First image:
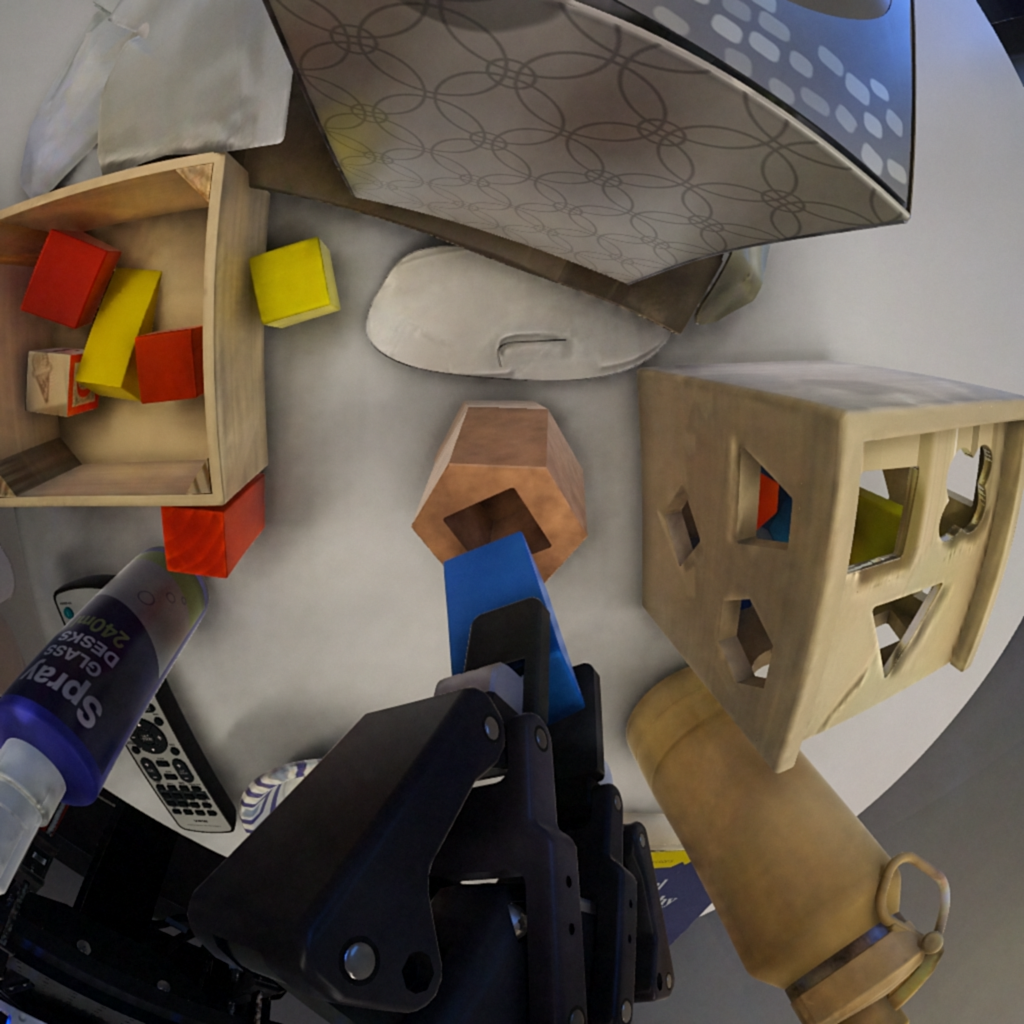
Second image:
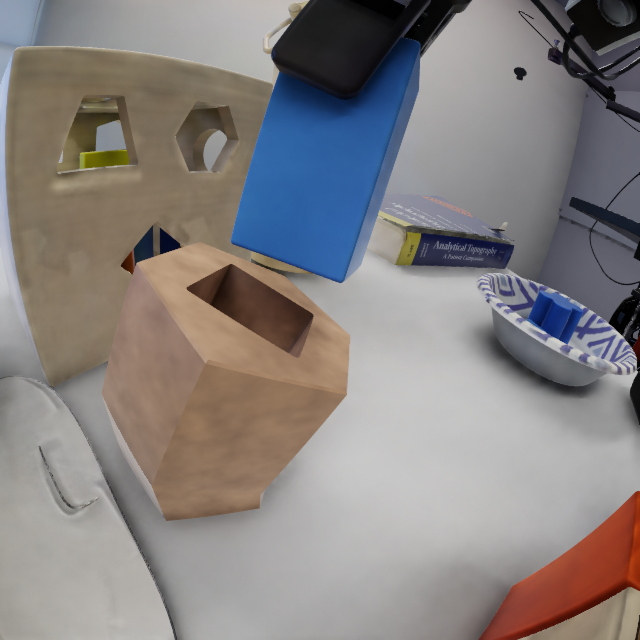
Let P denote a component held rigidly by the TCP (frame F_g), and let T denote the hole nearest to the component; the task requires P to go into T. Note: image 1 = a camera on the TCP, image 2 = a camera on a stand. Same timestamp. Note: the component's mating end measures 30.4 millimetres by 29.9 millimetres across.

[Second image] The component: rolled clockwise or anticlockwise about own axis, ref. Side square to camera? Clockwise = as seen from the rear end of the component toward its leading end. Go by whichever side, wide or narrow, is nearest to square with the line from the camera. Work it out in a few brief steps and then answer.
Across its leading end, its midline runs from [254, 239] to [353, 275]
Square to the camera, that would run from [249, 241] to [353, 272]
So it's rolled about 16° clockwise
Answer: clockwise
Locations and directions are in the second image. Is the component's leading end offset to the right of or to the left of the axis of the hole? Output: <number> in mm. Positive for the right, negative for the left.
+3.6
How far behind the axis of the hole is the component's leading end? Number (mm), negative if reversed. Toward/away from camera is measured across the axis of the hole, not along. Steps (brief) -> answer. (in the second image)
The second image: leading end at [302, 256], hole at [258, 303]
The first image: leading end at [496, 576], hole at [497, 532]
Let g be the gap along the axis, d the offset away from the second image's camera, and s the offset to the right in the second image
s ≈ 3.6 mm
In the second image it looks 17.1 mm out along the axis: 0.92 g + 0.4 d - 0.01 s = 17.1
In the first image it looks 1.8 mm across the axis (right is positive): 0.67 d - 0.75 s = 1.8
Solving: g = 15.7 mm, d = 6.7 mm
Answer: +6.7
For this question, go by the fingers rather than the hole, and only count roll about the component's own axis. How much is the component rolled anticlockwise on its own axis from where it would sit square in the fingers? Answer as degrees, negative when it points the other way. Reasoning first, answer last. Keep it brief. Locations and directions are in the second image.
Across its leading end, its midline runs from [254, 239] to [353, 275]
Square in the fingers, that would run from [251, 240] to [354, 273]
So it's rolled about 10° clockwise
Answer: -10
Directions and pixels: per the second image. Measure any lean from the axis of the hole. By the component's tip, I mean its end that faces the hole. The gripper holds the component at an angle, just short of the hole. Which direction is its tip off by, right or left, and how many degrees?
Right, 14 degrees
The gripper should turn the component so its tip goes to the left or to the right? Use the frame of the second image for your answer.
So the tip goes to the left.
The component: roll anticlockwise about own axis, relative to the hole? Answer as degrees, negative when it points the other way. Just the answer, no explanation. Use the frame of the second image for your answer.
-10
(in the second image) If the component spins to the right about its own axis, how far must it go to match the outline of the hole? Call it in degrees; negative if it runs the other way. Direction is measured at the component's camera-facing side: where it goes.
+10
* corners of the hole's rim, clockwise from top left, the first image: [441, 518], [513, 486], [553, 546], [484, 572]
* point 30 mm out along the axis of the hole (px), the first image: [489, 588]
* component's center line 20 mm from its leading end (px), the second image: [324, 186]
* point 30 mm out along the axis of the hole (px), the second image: [316, 206]
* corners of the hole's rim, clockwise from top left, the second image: [184, 288], [231, 262], [315, 315], [298, 360]
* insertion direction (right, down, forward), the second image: [-0.52, 0.78, 0.35]
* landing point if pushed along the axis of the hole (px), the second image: [274, 301]
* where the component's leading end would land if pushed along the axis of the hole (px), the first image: [500, 548]
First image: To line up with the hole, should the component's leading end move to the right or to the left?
left
